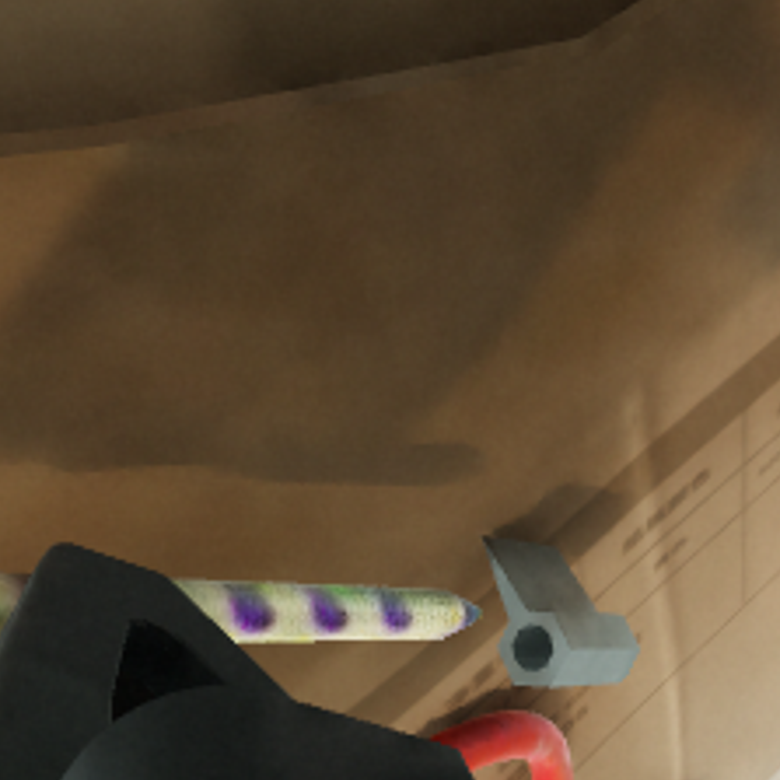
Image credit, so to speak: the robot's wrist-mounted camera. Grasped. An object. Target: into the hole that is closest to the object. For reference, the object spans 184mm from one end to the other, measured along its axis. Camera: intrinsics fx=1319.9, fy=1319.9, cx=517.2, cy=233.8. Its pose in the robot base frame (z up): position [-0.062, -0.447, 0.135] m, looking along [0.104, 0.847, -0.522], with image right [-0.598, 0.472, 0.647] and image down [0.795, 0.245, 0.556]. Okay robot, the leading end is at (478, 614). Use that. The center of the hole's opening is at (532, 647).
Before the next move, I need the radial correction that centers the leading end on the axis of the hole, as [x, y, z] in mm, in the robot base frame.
[6.8, -0.2, 0.2]

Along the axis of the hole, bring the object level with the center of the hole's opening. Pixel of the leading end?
(555, 617)

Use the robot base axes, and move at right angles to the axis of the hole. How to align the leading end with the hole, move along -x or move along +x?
+x

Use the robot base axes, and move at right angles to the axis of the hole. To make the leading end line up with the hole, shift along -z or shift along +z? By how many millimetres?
+z, 0.2 mm

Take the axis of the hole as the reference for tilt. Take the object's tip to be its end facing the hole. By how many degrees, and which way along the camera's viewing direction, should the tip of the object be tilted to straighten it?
3° away from the camera

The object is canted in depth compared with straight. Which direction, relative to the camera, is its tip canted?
Toward the camera

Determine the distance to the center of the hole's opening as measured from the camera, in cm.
24.5 cm

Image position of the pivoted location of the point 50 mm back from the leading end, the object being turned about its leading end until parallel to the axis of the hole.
(287, 605)

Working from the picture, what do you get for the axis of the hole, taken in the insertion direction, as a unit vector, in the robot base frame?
[0.03, 1.00, 0.00]

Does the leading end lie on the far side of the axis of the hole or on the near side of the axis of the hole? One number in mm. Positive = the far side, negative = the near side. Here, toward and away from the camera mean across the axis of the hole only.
-4.4

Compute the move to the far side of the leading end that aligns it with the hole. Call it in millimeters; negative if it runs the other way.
4.4

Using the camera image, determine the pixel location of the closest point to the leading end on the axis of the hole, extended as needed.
(453, 647)

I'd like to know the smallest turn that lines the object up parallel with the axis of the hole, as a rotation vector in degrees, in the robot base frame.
[-2, 0, -3]

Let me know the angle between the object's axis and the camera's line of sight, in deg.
32 degrees

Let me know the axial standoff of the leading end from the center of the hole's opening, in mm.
28.3 mm

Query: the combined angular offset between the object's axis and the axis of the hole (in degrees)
3 degrees
